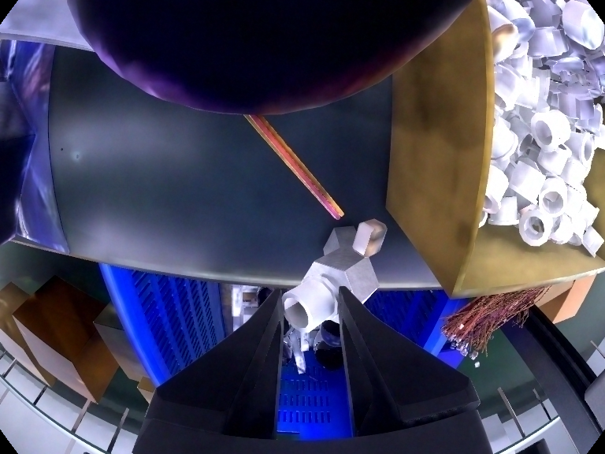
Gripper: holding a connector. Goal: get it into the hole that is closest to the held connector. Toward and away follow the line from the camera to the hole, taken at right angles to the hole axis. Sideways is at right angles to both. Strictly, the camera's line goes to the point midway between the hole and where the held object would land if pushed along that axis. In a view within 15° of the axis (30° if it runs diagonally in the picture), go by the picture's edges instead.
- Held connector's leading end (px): (321, 296)
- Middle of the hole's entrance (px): (327, 293)
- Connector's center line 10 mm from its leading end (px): (307, 306)
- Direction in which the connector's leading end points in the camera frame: [0.70, -0.25, 0.67]
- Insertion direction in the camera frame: [0.66, -0.21, 0.72]
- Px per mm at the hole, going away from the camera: 1.2
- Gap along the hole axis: 17 mm
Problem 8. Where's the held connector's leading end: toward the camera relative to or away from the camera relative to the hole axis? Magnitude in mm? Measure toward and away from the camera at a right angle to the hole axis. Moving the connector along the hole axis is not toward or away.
13 mm toward
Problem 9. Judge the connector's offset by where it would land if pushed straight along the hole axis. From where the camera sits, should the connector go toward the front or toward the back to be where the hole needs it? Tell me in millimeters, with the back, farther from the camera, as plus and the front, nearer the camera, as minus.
+13 mm
